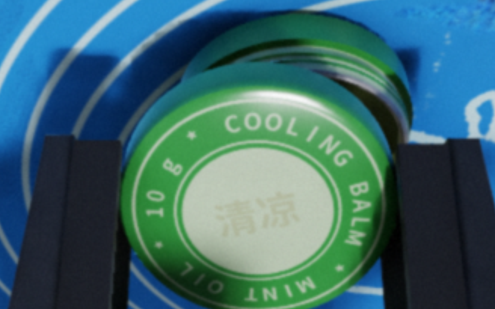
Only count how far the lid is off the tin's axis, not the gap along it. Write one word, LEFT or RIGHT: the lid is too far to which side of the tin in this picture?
LEFT
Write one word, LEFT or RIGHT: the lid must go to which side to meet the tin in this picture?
RIGHT
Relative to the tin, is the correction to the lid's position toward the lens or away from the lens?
Away from the lens
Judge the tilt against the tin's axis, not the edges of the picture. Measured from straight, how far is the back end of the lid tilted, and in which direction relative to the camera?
20°, toward the camera
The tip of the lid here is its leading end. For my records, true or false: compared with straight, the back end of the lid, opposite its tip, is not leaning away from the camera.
True
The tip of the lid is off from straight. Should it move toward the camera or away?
toward
